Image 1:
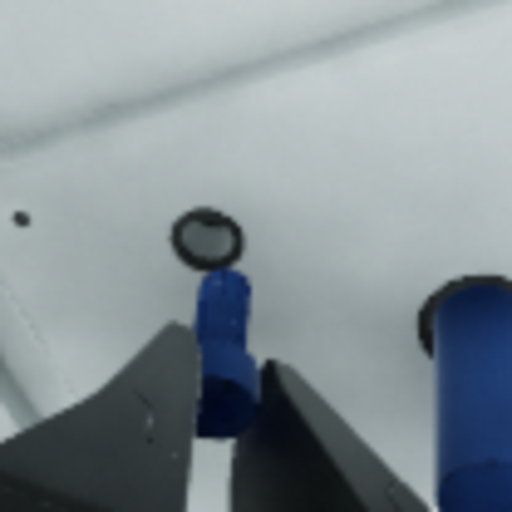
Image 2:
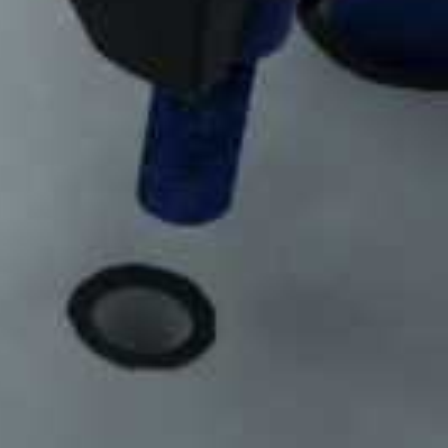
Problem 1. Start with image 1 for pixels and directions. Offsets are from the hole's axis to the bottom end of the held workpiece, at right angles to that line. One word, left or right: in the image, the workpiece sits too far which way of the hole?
right

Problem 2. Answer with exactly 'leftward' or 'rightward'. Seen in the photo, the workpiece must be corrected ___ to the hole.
leftward

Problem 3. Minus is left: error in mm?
5 mm

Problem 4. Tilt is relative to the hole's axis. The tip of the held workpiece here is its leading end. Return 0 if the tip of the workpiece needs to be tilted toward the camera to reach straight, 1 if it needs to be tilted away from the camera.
0

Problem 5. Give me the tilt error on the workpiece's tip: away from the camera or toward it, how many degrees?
Away from the camera, 2°

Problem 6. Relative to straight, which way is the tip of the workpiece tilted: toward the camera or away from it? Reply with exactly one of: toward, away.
away

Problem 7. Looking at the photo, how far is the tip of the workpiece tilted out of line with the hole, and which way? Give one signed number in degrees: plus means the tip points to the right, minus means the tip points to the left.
-4°

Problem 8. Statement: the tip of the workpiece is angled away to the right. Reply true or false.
false

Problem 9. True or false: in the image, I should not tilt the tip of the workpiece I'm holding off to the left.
True
